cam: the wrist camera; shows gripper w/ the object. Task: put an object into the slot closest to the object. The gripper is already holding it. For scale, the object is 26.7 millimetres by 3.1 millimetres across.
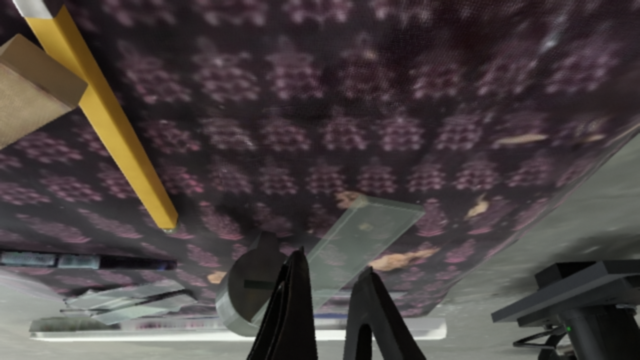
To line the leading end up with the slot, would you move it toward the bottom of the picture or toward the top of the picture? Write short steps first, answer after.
Leading end at (276, 322), slot at (267, 285)
Gap along the axis ≈ 18.2 mm
Pushed straight in, it lands at (265, 328)
Its miss has a component of 42.9 px toward the bottom of the picture
Scale that way ≈ 1.81 px/mm
Offset = 42.9 / 1.81 = 23.7 mm
Answer: Up
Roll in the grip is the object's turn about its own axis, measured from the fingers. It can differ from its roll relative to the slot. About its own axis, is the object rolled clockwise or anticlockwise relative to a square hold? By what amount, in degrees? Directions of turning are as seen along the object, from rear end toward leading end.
Anticlockwise, 11°
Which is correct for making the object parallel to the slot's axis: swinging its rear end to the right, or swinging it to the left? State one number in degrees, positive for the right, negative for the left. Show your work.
Leading end at (276, 322)
50 mm back along its center line: (320, 278)
If it were straight, that would be at (317, 299)
The difference has a component of 3.6 px to the right
At about 2.19 px/mm, that's 3.6 / 2.19 = 1.6 mm
Its rear end leans asin(1.6 / 50) = 2° that way, so its leading end points to the left
Answer: -2
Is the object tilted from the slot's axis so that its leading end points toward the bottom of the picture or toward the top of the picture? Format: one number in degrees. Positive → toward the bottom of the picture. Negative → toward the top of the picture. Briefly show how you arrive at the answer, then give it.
Leading end at (276, 322)
50 mm back along its center line: (320, 278)
If it were straight, that would be at (317, 299)
The difference has a component of 22.2 px toward the top of the picture
At about 2.42 px/mm, that's 22.2 / 2.42 = 9.2 mm
Its rear end leans asin(9.2 / 50) = 11° that way, so its leading end points toward the bottom of the picture
Answer: 11
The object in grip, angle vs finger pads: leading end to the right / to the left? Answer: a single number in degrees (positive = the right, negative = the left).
0
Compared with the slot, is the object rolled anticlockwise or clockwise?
Anticlockwise
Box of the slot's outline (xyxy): [243, 279, 290, 291]
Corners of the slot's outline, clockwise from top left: (244, 279), (290, 283), (290, 291), (243, 288)
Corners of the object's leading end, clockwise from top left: (251, 319), (299, 319), (299, 324), (251, 325)
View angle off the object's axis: 30°
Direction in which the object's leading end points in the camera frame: [-0.45, 0.63, 0.63]
